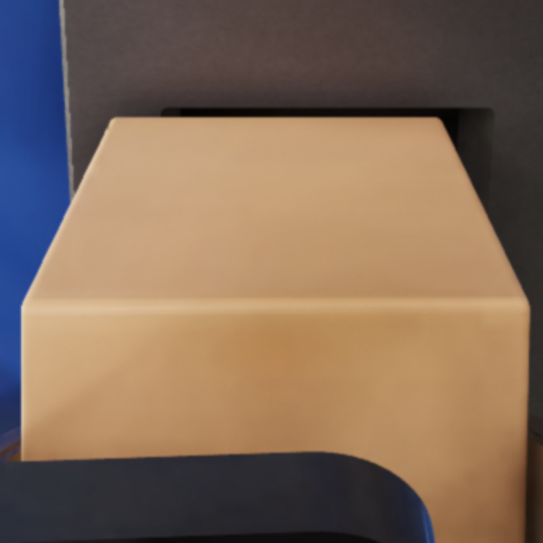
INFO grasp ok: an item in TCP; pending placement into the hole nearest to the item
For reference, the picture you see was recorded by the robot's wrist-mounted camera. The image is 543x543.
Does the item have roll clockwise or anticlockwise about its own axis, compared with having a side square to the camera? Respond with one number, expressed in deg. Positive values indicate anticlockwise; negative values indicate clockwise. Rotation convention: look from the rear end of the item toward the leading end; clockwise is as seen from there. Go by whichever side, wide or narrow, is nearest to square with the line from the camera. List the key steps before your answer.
Across its leading end, its midline runs from [111, 280] to [439, 279]
Square to the camera, that would run from [111, 281] to [439, 279]
So it's rolled about 0°
Answer: 0

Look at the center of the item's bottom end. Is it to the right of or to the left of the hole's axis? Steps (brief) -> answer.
Leading end at [275, 280], hole at [325, 254]
Gap along the axis ≈ 11.0 mm
Pushed straight in, it lands at [276, 238]
Its miss has a component of 48.9 px to the left
Scale that way ≈ 5.24 px/mm
Offset = 48.9 / 5.24 = 9.3 mm
Answer: left

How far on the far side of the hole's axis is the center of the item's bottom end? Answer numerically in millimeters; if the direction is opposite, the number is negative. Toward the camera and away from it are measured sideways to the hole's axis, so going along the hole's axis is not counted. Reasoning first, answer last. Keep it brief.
Leading end at [275, 280], hole at [325, 254]
Gap along the axis ≈ 11.0 mm
Pushed straight in, it lands at [276, 238]
Its miss has a component of 17.2 px nearer to the camera
Scale that way ≈ 4.51 px/mm
Offset = 17.2 / 4.51 = 3.8 mm
Answer: -3.8

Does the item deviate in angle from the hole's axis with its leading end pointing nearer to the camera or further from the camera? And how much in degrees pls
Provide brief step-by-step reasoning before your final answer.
If it were straight, the item would be seen about 40° from end-on
It's seen about 29° from end-on
Its rear end leans 40 - 29 = 11° nearer to the camera, so its leading end points further from the camera
Answer: 11 deg further

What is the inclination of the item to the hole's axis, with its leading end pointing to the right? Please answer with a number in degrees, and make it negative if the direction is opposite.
-1
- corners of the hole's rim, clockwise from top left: [160, 107], [495, 107], [476, 388], [168, 390]
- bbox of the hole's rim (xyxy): [160, 107, 495, 390]
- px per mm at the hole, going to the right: 5.2
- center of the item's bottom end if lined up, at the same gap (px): [328, 296]
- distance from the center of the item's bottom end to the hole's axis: 10.1 mm
